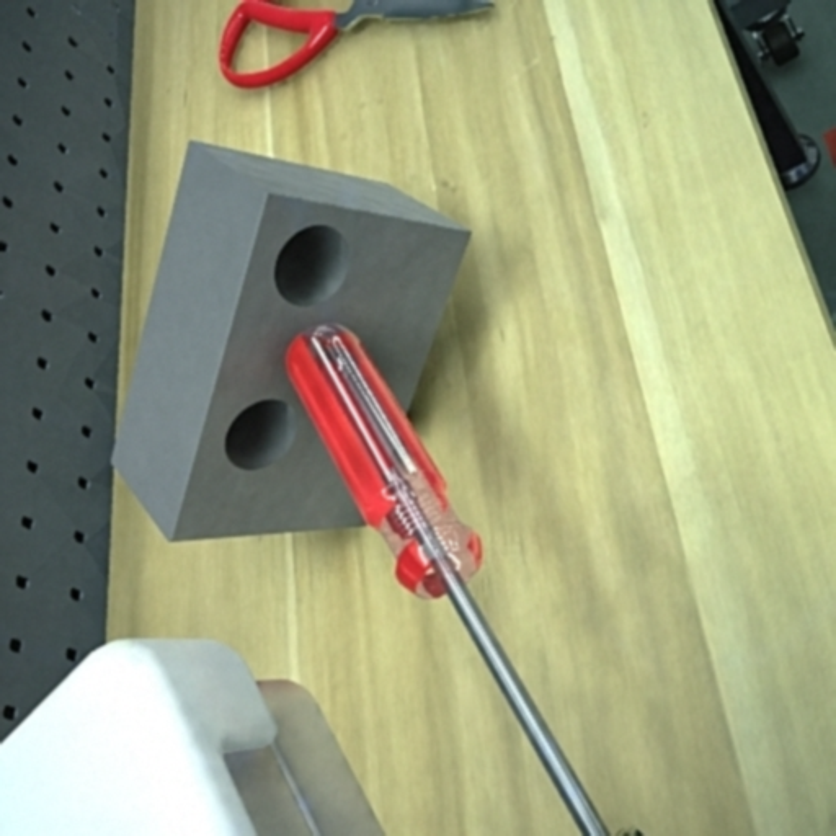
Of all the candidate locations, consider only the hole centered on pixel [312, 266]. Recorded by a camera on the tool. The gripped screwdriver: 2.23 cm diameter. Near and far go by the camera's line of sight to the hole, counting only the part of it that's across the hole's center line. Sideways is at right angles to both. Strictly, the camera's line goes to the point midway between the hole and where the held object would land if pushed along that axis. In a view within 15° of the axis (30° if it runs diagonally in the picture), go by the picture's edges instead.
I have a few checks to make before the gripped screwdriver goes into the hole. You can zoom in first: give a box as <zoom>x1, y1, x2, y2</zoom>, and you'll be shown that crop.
<zoom>170, 130, 570, 530</zoom>
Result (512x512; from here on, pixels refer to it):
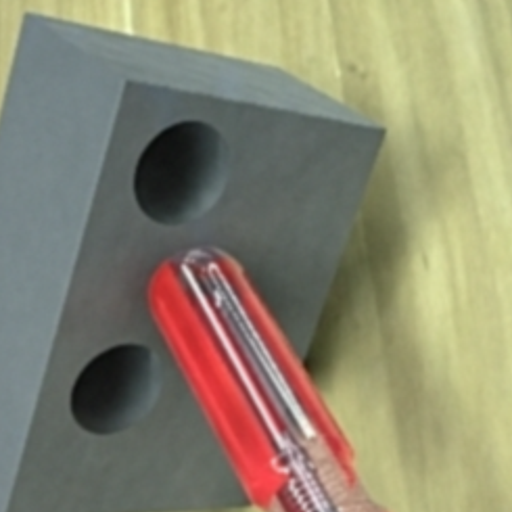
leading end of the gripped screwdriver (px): (188, 274)
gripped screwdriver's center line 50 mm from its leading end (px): (279, 434)
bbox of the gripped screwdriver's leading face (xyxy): [149, 242, 226, 305]
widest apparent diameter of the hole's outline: 111 px
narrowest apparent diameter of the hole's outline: 88 px
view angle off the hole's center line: 38.1 degrees
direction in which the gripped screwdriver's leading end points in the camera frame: [-0.43, -0.69, 0.59]
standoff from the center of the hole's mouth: 1.9 mm
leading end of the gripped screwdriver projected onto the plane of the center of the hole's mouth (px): (183, 271)
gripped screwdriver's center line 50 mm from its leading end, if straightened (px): (316, 382)
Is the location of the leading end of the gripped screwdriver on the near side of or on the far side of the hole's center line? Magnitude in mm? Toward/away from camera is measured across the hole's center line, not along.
far side, 17.0 mm
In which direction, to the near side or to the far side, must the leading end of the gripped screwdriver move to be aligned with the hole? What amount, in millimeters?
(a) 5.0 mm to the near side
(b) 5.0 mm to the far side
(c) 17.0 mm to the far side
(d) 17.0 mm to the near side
d
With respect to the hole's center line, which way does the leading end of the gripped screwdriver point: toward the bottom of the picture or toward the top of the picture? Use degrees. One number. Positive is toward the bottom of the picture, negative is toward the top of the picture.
-15.1
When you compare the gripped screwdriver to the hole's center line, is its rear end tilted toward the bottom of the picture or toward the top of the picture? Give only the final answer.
down
